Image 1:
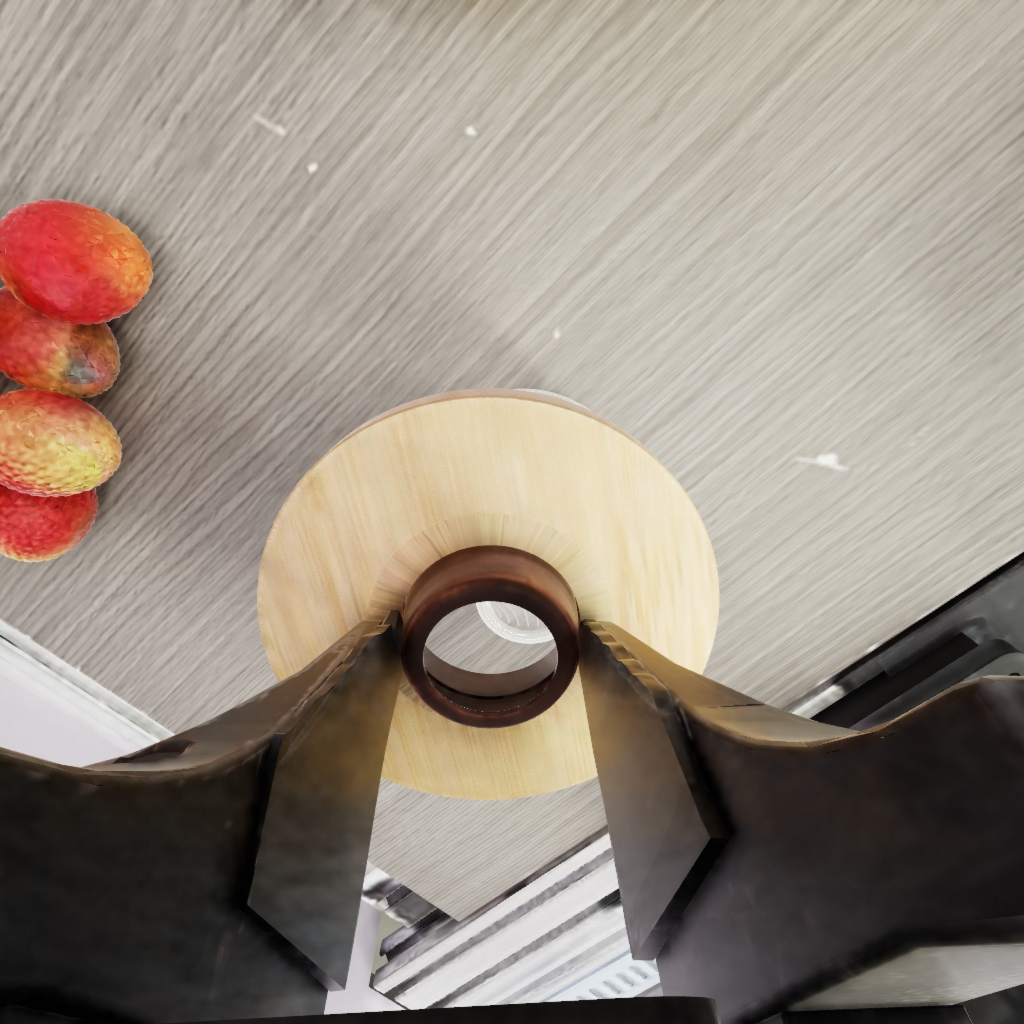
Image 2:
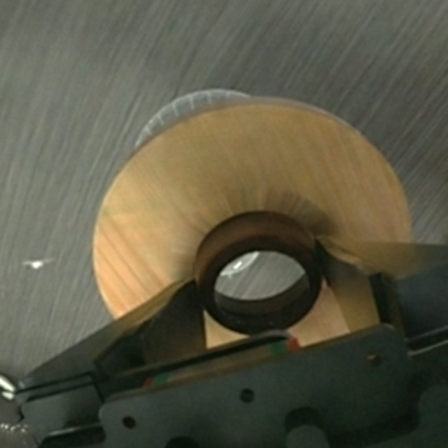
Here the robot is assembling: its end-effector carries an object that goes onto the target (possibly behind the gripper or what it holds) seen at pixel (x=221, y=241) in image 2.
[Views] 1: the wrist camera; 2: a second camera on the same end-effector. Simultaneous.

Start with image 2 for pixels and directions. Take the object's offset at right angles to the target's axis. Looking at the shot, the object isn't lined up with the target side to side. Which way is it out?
Right

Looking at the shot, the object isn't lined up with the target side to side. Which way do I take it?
Left

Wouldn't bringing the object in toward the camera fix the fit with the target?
Yes

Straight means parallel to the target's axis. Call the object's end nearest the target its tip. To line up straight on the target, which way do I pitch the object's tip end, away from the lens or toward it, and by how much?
Away from the lens, 2°
